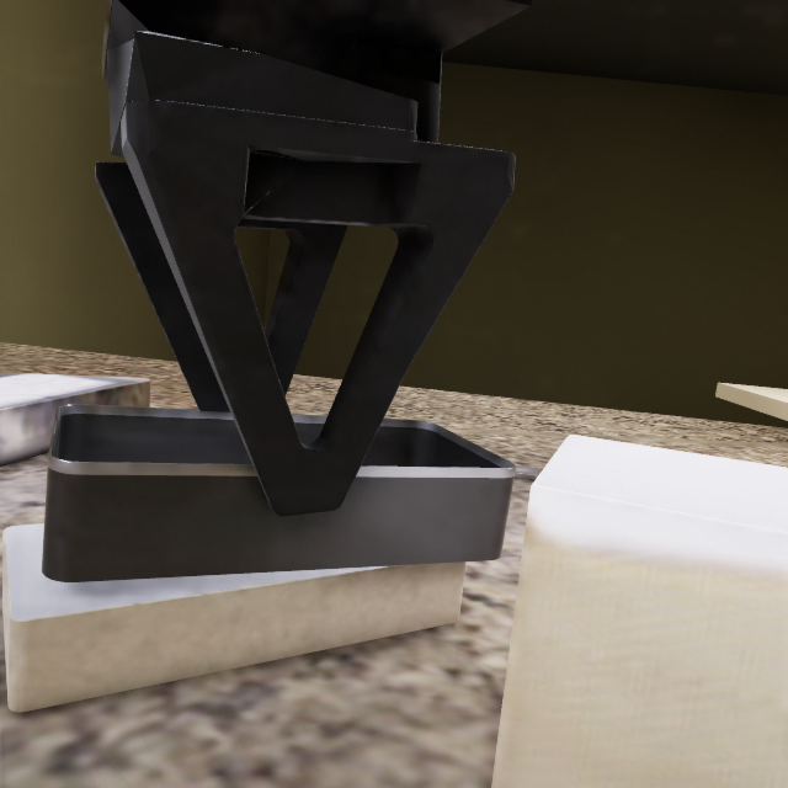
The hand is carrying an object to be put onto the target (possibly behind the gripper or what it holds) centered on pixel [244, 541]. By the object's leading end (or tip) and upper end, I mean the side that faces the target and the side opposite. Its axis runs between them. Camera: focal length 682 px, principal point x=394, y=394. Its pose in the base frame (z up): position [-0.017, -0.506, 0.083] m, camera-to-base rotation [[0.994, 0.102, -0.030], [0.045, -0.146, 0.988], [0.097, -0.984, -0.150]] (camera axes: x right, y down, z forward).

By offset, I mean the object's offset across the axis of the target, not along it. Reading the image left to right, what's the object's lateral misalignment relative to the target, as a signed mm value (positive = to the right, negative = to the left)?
+8 mm

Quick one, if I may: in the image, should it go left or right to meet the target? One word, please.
left

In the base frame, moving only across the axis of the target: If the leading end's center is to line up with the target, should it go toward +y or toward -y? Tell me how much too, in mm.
5 mm -y

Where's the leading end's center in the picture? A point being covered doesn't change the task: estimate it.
x=279, y=526

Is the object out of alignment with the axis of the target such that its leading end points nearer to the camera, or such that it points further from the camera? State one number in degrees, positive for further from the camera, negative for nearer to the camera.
0.4

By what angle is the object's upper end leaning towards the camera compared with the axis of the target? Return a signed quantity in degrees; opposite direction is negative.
0.4

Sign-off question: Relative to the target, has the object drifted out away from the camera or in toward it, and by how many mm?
Out away from the camera, 3 mm

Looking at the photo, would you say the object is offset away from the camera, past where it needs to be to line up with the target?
Yes

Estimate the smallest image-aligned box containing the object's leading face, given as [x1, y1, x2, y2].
[39, 492, 510, 585]

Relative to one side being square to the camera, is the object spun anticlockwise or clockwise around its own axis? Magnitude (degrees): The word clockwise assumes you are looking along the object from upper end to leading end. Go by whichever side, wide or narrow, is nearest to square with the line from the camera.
16.8 deg anticlockwise

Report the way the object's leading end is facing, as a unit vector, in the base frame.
[-0.04, 0.00, -1.00]

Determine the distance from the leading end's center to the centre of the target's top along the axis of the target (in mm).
3

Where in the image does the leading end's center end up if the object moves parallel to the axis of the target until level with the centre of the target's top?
x=278, y=538

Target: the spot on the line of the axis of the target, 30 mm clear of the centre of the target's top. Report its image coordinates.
x=252, y=421

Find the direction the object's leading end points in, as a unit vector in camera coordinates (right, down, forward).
[-0.13, 0.98, 0.15]

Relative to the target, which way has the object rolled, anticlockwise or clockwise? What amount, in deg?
6.6 deg clockwise

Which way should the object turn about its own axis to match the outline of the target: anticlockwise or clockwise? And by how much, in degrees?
6.6 deg anticlockwise

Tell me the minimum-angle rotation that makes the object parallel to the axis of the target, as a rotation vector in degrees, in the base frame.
[0, -2, 0]

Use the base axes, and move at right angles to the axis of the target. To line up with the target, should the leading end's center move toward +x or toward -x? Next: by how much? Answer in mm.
7 mm -x

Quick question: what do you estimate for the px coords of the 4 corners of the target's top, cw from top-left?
x=1, y=525, x=376, y=495, x=473, y=555, x=7, y=623

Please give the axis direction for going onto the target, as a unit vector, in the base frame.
[0.00, 0.00, -1.00]

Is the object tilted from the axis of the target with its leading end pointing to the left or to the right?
Left

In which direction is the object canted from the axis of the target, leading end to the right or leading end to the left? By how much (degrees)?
2.0 deg left

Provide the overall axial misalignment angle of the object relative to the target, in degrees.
2.1
